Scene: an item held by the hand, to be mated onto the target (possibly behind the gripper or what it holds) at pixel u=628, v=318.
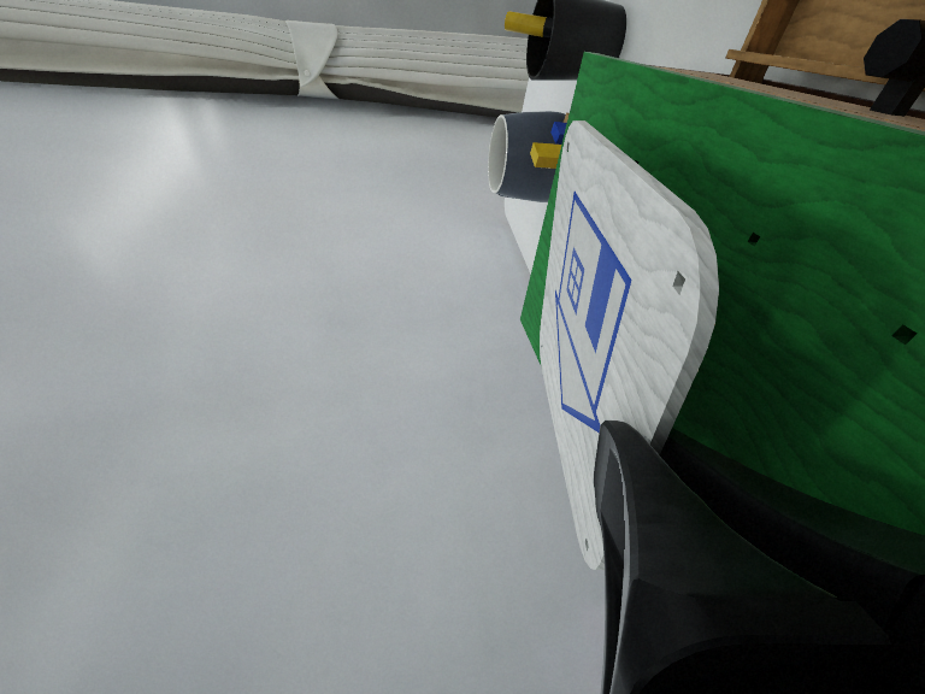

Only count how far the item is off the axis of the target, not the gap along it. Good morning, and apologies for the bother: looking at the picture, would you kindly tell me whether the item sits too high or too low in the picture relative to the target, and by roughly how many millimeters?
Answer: Too low, by 5 mm

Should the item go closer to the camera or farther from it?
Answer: Farther

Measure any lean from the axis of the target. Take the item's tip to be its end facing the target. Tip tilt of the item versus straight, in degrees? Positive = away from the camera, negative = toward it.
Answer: -12°
